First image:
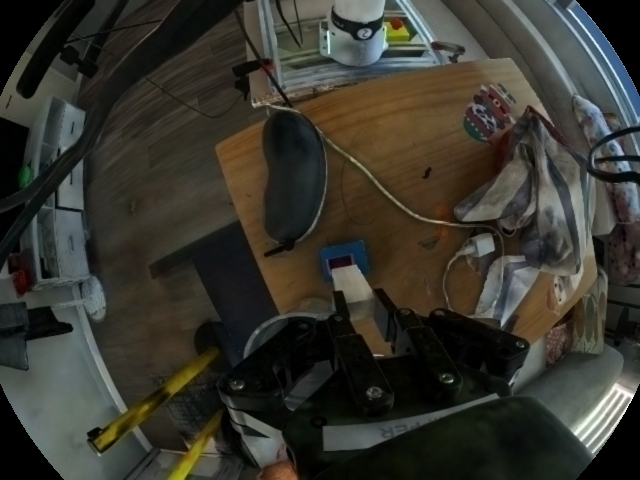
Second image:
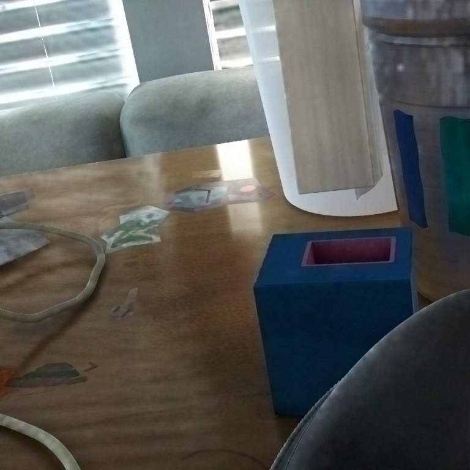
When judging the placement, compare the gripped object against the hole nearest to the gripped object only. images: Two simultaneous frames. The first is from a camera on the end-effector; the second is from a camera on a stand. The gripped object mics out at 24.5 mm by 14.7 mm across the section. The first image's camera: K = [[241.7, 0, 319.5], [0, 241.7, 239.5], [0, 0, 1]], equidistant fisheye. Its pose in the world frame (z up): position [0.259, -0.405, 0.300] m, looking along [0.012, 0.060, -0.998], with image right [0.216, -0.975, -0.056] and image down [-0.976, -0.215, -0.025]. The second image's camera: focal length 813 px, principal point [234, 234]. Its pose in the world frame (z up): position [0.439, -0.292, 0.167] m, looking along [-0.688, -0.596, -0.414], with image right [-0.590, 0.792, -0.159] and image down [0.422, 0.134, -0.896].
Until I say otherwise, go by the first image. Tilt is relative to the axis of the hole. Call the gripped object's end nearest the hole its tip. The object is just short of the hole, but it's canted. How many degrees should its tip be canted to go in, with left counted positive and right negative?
-5.4°

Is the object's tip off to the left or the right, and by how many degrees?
The left, 5.4°

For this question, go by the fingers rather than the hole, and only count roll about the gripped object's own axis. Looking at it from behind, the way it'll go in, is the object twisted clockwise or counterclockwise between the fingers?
counterclockwise

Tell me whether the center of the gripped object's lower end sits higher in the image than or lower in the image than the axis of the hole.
lower

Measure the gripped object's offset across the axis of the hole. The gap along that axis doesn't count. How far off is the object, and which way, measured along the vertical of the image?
7 mm toward the bottom

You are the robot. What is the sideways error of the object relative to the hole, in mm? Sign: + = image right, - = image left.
+3 mm

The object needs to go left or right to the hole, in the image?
Left

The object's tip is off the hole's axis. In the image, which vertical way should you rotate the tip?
Down

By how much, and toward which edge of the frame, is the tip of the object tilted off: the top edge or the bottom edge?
13.1° toward the top edge

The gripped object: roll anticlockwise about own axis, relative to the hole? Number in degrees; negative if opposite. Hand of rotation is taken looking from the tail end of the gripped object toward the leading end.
-2.6

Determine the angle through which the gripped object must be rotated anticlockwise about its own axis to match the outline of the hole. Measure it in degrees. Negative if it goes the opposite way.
+2.6
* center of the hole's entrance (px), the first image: [340, 264]
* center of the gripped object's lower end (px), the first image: [344, 273]
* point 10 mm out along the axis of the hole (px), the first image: [341, 265]
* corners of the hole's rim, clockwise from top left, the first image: [327, 259], [351, 254], [354, 269], [330, 274]
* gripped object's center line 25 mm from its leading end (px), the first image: [348, 283]
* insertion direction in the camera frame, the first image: [0.06, 0.02, 1.00]
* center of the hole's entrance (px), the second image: [349, 251]
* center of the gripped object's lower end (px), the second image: [339, 187]
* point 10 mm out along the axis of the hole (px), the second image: [345, 222]
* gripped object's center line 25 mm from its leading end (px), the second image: [329, 108]
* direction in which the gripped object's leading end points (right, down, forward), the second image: [0.15, 0.97, 0.18]
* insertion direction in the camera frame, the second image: [0.16, 0.90, 0.41]
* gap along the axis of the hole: 19 mm
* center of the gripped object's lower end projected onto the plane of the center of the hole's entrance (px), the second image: [346, 240]
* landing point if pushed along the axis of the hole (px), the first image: [344, 271]
